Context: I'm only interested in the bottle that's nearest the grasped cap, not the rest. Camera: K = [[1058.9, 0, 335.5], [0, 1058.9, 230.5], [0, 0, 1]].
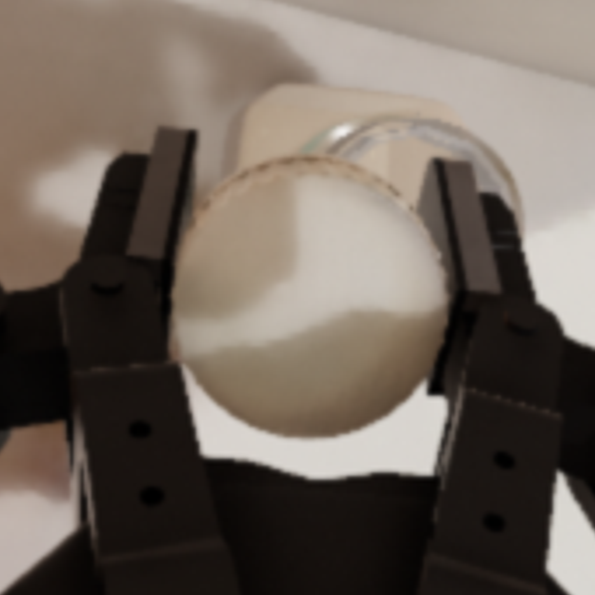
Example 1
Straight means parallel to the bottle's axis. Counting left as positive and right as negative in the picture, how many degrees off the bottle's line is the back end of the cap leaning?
3°
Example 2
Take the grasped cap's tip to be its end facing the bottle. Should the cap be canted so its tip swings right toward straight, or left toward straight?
Left
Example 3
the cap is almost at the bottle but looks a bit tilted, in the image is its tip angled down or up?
its tip is angled up.
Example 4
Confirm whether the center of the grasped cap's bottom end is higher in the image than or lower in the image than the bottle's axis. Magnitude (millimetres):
lower, 7.1 mm
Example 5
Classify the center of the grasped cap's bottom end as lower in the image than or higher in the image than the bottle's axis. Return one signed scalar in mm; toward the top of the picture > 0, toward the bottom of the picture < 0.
-7.1
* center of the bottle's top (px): x=417, y=228
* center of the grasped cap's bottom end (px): x=305, y=280
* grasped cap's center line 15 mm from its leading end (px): x=310, y=304
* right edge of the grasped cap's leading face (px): x=433, y=280
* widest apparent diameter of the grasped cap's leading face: 257 px
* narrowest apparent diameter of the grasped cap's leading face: 248 px
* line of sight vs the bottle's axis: 13°
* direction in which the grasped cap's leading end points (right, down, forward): [-0.07, -0.18, 0.98]
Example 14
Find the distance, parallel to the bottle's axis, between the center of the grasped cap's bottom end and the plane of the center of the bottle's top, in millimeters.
Unclear from nearly end-on: roughly 3 to 23 mm. A side view would settle it.
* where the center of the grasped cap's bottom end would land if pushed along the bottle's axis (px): x=297, y=270
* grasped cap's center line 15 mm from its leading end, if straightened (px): x=316, y=293
